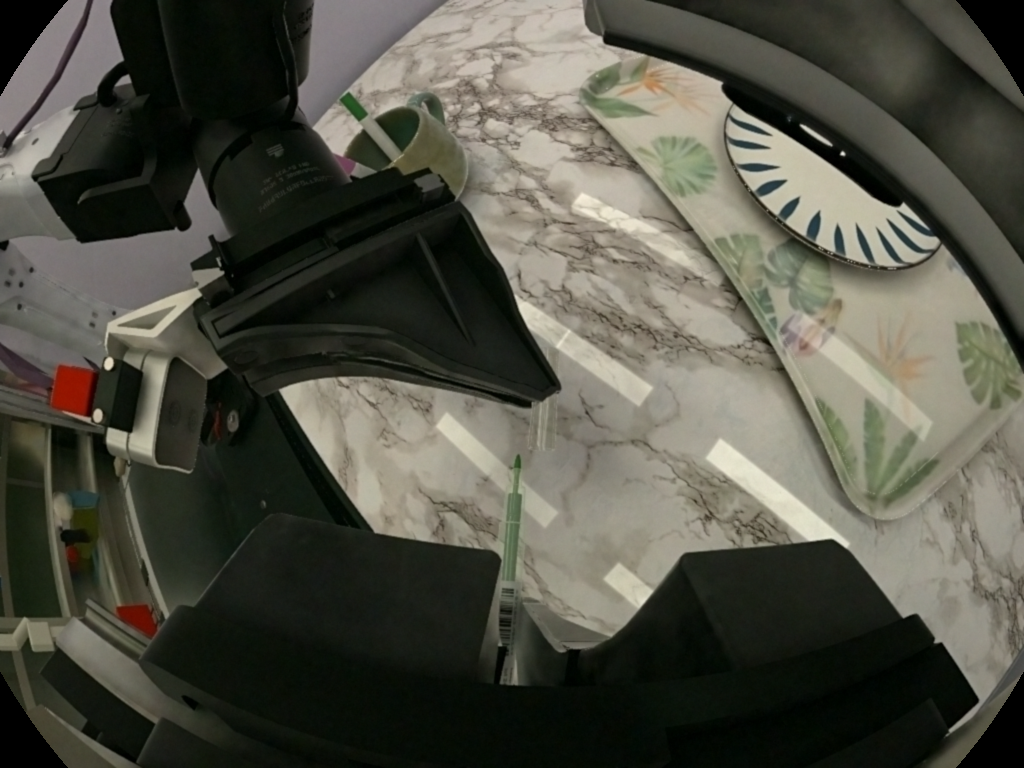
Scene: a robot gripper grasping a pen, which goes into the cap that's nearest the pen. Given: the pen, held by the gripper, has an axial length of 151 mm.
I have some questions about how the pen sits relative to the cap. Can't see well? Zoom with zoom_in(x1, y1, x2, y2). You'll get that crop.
zoom_in(480, 430, 590, 540)
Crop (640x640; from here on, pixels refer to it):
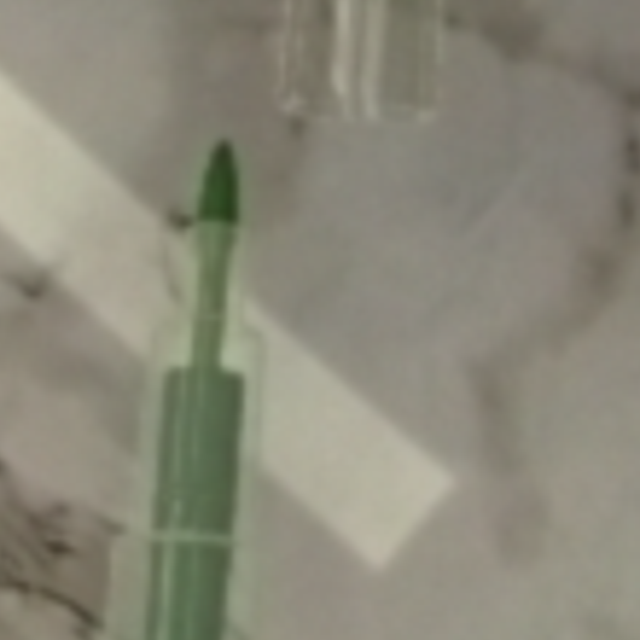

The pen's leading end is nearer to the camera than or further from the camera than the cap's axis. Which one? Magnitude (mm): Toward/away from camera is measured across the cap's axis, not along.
Unclear from this view: somewhere between 7 mm nearer and 4 mm further. I'd look again from closer, or from another side.

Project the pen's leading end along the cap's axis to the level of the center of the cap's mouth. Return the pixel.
(227, 101)

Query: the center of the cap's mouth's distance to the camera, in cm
15.6 cm

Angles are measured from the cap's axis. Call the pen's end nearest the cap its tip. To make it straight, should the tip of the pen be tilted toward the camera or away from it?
The tip should be tilted 10.2° toward the camera.

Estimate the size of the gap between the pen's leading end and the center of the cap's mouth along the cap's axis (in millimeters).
3

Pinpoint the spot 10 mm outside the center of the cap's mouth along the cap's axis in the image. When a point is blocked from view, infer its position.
(344, 261)

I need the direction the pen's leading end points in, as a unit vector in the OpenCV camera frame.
[0.08, -0.88, 0.46]

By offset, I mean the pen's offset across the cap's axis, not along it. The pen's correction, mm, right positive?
9 mm

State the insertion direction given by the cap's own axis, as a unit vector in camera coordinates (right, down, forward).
[0.09, -0.95, 0.30]

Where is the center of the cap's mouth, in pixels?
(356, 111)

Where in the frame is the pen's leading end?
(224, 139)
